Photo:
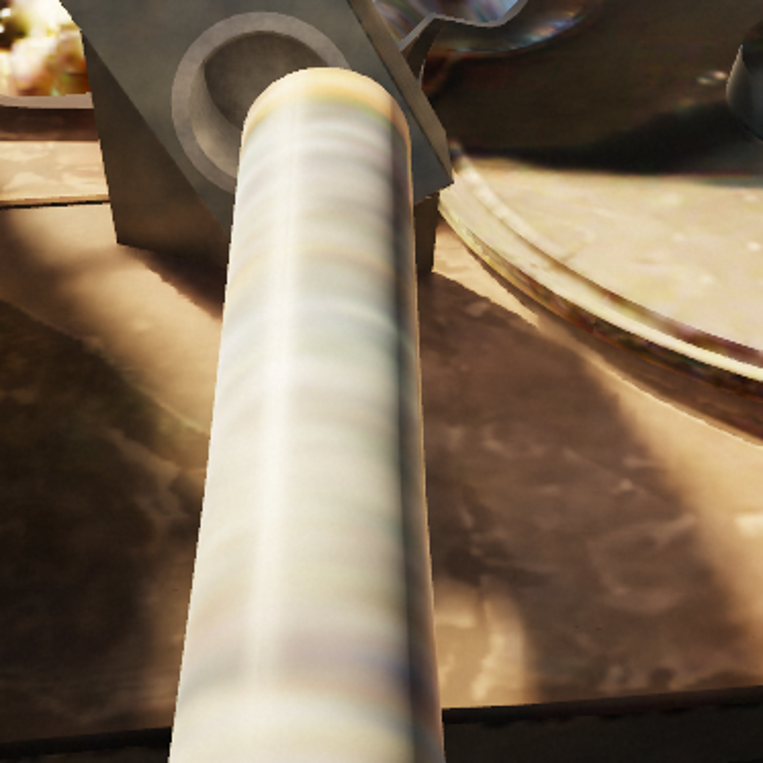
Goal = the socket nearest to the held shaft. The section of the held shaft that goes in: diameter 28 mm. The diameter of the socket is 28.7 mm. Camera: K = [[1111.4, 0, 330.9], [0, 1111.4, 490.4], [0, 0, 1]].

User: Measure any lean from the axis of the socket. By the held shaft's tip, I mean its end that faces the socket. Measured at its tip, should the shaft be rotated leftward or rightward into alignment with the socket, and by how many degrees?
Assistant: Rightward, 2°
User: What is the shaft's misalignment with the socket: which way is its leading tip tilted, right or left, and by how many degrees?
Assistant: Left, 2 degrees
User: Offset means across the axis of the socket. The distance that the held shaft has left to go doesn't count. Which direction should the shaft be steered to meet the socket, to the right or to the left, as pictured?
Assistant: It should be steered to the left.
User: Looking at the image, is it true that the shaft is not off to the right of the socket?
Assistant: No
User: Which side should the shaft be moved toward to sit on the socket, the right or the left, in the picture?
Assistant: left
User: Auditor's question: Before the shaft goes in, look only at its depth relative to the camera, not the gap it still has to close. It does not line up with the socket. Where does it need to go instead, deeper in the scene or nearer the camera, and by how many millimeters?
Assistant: Deeper in the scene, 4.4 mm
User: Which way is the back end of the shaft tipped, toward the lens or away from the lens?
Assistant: Away from the lens
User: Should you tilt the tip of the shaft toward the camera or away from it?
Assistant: away
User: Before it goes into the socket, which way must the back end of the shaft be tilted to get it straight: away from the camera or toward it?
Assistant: The back end must be tilted 12° toward the camera.
